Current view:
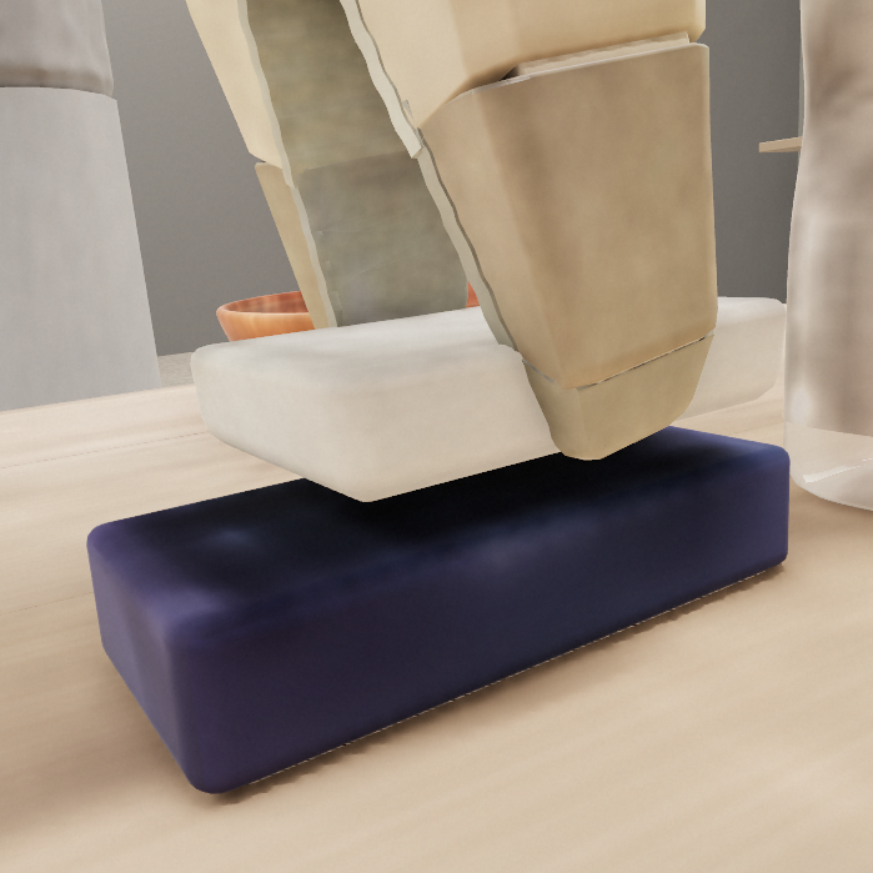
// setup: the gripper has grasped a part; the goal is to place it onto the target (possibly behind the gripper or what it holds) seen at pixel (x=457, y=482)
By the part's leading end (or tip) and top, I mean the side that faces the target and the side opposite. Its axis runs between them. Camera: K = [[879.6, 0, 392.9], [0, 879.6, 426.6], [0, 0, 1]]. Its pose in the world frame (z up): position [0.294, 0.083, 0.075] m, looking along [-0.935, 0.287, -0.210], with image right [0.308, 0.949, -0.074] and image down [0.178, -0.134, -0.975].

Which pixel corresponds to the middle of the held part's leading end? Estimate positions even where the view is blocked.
[492, 426]
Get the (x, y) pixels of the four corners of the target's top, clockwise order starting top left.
[74, 526], [593, 409], [801, 444], [182, 632]
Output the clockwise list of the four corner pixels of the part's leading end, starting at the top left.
[218, 448], [565, 376], [767, 403], [364, 511]
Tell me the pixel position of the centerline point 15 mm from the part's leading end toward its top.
[487, 348]
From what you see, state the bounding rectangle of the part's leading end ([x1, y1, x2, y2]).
[218, 376, 767, 511]
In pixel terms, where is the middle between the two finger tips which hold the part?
[505, 419]
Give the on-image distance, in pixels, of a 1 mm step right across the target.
5.1
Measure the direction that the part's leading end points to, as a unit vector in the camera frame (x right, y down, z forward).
[0.08, 0.97, 0.21]
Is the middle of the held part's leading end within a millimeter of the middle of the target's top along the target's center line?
no
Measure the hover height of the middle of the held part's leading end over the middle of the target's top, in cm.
1.1 cm
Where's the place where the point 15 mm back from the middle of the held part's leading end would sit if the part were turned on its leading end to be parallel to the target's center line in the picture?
[488, 348]
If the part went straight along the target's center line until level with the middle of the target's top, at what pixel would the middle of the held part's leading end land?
[495, 482]
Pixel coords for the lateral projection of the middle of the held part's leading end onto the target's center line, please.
[453, 426]
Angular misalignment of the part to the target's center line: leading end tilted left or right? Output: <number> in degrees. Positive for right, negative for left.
0
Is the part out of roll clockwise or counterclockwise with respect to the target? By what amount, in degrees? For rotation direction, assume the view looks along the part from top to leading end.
0 degrees
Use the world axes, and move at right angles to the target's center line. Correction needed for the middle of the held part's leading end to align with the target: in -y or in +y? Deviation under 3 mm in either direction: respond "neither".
-y
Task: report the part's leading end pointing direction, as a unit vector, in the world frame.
[0.00, 0.01, -1.00]
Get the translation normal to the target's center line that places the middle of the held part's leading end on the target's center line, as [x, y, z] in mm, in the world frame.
[-3.9, -6.4, 0.0]
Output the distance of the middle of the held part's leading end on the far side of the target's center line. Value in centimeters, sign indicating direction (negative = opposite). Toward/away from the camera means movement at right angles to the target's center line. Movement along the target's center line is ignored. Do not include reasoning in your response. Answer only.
-0.1
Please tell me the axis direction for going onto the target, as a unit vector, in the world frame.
[0.00, 0.00, -1.00]
